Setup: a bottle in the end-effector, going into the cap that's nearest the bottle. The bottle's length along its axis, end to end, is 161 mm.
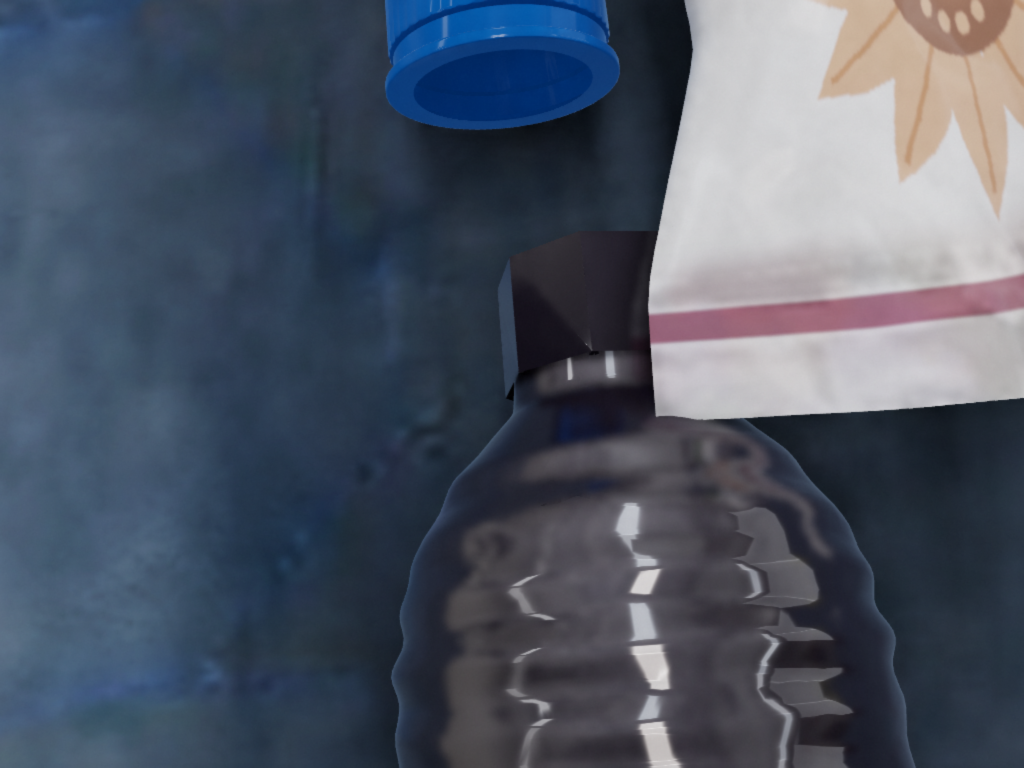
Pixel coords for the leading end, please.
(597, 273)
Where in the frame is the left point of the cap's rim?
(413, 98)
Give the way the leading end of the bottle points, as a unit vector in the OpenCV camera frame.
[-0.07, -0.95, 0.30]
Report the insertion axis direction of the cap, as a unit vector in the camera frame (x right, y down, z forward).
[-0.10, -0.99, 0.11]
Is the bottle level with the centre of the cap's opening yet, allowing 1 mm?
No
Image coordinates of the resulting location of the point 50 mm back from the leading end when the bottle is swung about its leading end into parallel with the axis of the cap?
(640, 673)
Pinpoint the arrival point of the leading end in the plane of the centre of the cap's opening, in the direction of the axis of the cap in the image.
(573, 52)
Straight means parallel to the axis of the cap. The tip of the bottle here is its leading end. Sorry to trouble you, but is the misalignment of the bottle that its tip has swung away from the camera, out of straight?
Yes
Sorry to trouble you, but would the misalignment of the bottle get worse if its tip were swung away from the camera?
Yes
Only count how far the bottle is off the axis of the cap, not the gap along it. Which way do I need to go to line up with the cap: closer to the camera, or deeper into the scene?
Deeper into the scene.
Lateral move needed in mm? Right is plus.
-9.9 mm
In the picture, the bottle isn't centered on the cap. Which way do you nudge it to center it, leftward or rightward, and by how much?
Leftward, 9.9 mm
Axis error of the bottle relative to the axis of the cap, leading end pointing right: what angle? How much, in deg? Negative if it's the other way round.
1
